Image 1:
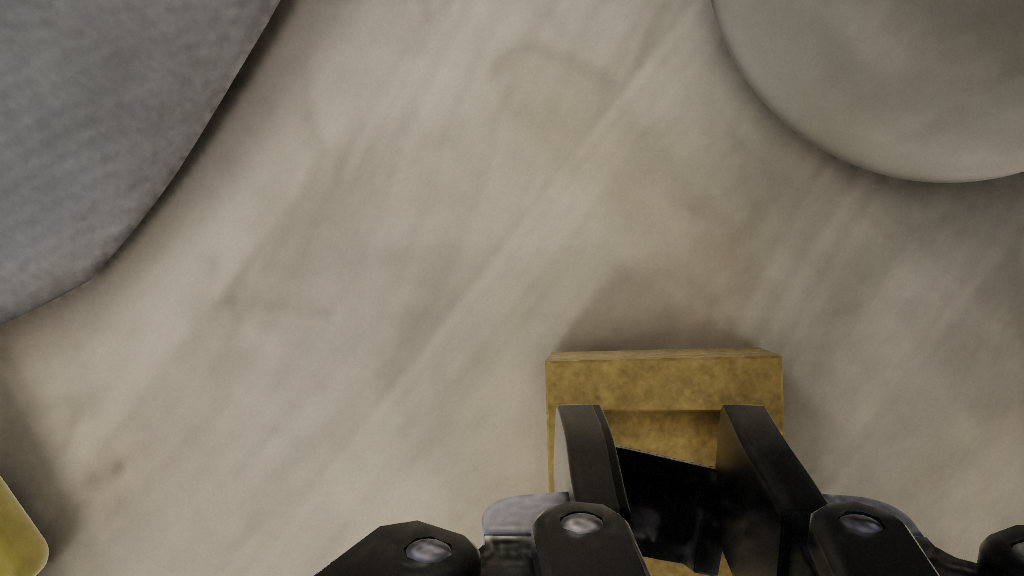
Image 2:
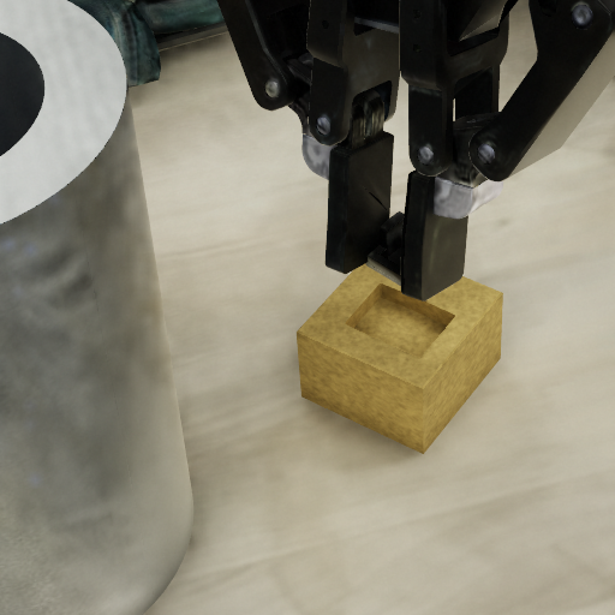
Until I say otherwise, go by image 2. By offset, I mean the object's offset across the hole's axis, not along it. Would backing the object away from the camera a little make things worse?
Yes
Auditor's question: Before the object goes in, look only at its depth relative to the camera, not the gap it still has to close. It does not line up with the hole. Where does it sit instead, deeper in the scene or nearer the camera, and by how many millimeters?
Deeper in the scene, 1 mm
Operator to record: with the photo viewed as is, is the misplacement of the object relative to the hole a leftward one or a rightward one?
Rightward
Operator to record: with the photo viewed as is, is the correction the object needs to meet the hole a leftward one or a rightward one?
Leftward
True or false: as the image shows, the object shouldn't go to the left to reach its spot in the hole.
False
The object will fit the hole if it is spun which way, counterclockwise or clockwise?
counterclockwise
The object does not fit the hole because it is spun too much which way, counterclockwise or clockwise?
clockwise
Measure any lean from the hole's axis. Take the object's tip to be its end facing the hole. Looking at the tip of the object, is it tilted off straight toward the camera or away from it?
Toward
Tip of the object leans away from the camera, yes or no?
No
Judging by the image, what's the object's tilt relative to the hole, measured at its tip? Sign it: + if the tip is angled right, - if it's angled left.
6.7°
